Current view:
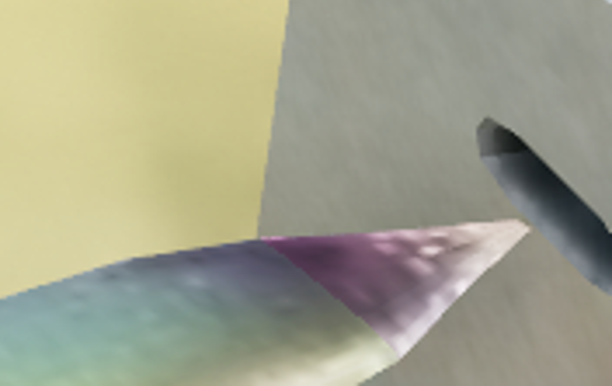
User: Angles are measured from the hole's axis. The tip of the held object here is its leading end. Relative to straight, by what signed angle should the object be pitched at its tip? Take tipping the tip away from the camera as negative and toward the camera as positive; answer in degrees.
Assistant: +9°
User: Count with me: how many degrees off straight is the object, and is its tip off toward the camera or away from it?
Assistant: 9 degrees, away from the camera.
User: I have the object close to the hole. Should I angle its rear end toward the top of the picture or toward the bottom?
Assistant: Top
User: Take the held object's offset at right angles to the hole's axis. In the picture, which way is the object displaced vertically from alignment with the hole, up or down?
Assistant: Down
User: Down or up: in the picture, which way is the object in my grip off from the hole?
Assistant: down
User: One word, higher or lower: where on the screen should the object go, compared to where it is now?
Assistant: higher
